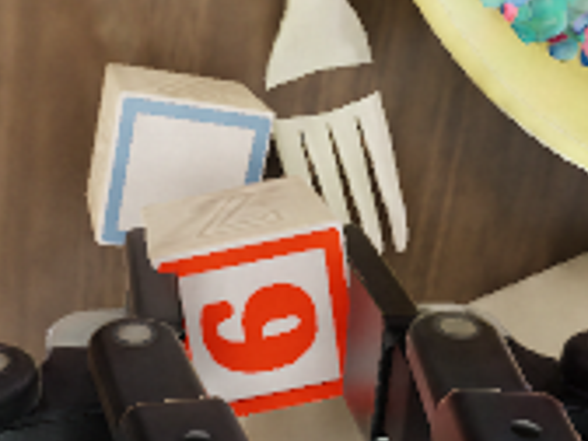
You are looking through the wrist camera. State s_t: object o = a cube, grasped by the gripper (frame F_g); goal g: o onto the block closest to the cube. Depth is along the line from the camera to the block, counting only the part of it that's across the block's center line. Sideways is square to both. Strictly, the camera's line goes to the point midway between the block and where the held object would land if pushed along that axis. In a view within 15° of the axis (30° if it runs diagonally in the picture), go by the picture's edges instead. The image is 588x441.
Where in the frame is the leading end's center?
(232, 265)
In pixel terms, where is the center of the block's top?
(185, 181)
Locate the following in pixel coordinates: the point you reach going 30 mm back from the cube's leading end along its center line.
(262, 329)
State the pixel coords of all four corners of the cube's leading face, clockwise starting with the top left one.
(137, 206), (300, 172), (323, 322), (167, 354)
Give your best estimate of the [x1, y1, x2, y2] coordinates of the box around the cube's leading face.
[137, 172, 323, 354]
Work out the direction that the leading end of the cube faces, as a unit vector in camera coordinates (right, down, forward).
[-0.06, -0.30, 0.95]
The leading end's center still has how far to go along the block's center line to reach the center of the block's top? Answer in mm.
8 mm
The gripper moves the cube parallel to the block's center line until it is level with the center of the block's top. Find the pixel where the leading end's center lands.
(223, 250)
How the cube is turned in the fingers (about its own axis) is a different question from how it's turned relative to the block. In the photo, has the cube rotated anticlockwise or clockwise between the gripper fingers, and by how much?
It has rotated 11° anticlockwise between the fingers.
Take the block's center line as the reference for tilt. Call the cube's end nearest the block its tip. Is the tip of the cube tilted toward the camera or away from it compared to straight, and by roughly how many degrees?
Away from the camera, 4°
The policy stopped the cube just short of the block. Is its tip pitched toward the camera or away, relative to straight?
Its tip is pitched away from the camera.
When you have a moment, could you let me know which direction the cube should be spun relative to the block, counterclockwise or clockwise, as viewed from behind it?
Clockwise
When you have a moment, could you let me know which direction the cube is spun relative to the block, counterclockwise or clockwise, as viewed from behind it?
Counterclockwise
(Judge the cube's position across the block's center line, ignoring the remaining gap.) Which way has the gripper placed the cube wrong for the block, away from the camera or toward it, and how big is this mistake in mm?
Away from the camera, 16 mm.
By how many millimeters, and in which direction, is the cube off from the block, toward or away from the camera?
16 mm away from the camera
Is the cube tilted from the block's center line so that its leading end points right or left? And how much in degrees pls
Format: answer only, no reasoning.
Right, 2°
